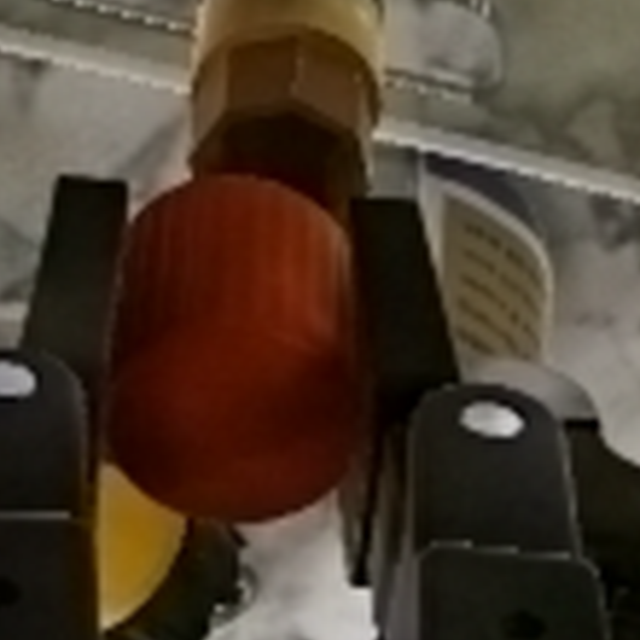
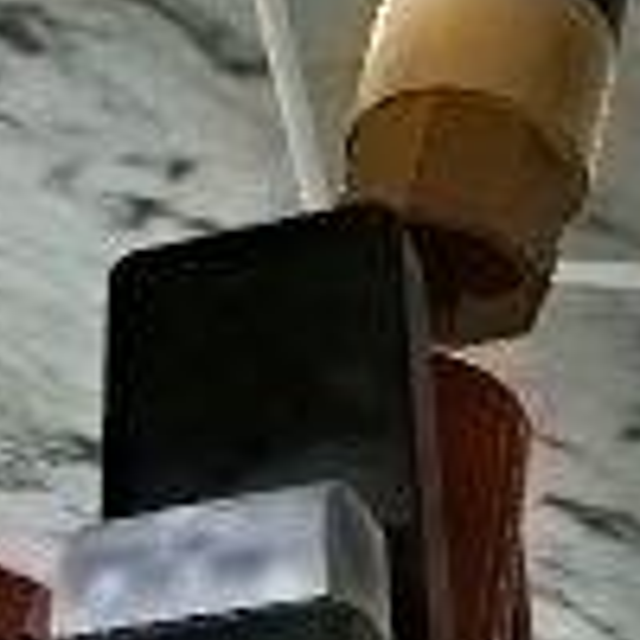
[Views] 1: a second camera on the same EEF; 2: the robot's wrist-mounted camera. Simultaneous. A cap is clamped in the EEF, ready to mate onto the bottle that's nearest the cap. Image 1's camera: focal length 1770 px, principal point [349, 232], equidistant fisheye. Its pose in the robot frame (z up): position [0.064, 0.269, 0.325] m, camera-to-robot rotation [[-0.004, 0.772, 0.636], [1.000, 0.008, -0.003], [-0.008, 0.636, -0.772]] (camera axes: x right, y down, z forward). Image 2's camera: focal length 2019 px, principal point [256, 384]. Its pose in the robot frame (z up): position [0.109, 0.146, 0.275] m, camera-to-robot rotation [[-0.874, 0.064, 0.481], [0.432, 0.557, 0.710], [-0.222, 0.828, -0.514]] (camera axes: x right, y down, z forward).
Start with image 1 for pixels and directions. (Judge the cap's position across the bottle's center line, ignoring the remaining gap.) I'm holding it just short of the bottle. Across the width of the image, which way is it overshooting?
To the left.
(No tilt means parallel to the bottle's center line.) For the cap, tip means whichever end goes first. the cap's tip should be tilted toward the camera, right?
yes
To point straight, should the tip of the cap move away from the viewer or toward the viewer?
toward
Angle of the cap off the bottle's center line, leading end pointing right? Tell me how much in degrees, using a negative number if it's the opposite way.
-1.6
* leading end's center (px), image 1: [236, 279]
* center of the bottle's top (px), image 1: [280, 173]
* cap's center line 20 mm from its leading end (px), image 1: [231, 407]
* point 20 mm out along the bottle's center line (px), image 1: [272, 305]
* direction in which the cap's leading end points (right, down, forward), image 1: [-0.03, -0.52, 0.85]
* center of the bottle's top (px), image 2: [433, 282]
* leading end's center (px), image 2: [375, 431]
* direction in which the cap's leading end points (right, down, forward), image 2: [0.08, -0.83, 0.55]
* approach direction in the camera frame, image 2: [0.22, -0.83, 0.51]
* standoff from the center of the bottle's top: 16.3 mm
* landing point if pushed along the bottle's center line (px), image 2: [415, 256]
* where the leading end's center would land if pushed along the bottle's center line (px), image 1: [245, 174]
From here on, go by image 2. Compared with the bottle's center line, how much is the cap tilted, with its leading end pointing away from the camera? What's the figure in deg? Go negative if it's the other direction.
2.0
